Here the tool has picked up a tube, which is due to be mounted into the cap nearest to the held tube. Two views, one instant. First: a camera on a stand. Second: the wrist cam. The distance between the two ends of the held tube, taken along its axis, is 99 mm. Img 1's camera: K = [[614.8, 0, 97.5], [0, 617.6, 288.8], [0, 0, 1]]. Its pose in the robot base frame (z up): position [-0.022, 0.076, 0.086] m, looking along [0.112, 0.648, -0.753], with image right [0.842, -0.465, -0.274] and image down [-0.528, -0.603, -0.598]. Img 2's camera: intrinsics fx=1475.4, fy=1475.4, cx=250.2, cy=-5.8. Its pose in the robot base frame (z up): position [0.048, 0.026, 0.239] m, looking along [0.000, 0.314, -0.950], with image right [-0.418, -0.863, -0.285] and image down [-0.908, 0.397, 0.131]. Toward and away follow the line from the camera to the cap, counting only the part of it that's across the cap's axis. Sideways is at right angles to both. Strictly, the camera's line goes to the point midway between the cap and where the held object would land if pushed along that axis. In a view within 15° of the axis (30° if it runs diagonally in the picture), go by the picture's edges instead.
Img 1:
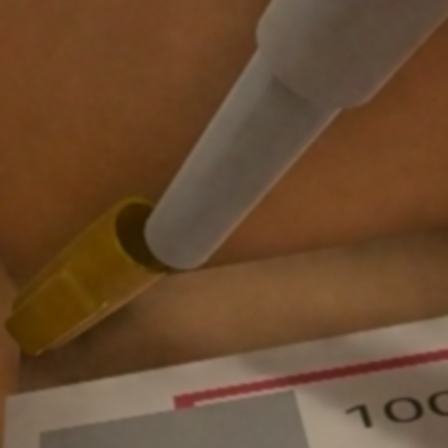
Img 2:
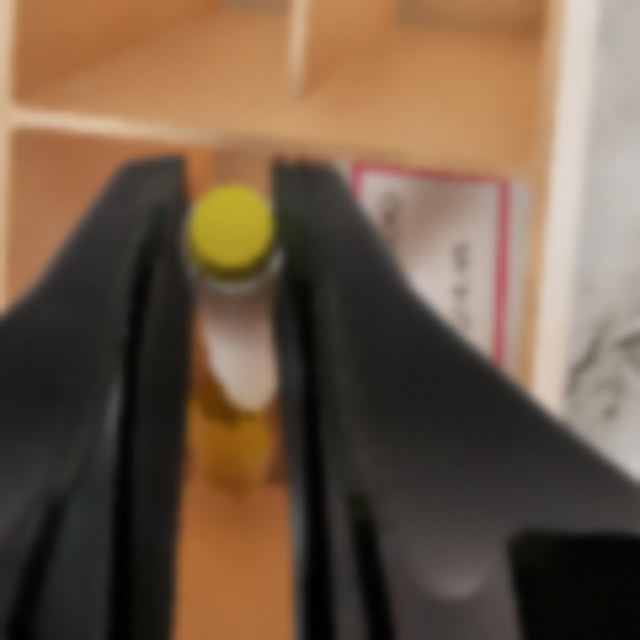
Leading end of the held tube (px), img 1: (178, 238)
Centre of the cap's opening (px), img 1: (146, 234)
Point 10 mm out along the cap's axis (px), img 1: (200, 191)
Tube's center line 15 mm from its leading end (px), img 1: (244, 151)
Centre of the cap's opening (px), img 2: (231, 398)
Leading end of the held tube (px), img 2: (250, 383)
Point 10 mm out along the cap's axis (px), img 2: (232, 373)
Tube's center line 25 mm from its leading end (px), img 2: (247, 357)
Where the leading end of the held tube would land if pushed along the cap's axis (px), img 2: (249, 396)
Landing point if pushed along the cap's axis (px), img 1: (152, 256)
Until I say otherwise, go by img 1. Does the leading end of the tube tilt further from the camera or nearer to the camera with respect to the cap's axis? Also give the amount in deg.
9° further
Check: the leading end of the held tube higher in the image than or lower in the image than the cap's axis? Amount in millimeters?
2 mm lower
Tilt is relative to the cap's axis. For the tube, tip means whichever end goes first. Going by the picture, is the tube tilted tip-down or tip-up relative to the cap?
tip-down
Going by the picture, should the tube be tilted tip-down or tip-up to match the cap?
tip-up
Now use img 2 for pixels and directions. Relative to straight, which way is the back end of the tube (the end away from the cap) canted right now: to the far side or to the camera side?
Camera side
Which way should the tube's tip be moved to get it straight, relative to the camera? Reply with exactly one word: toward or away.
toward
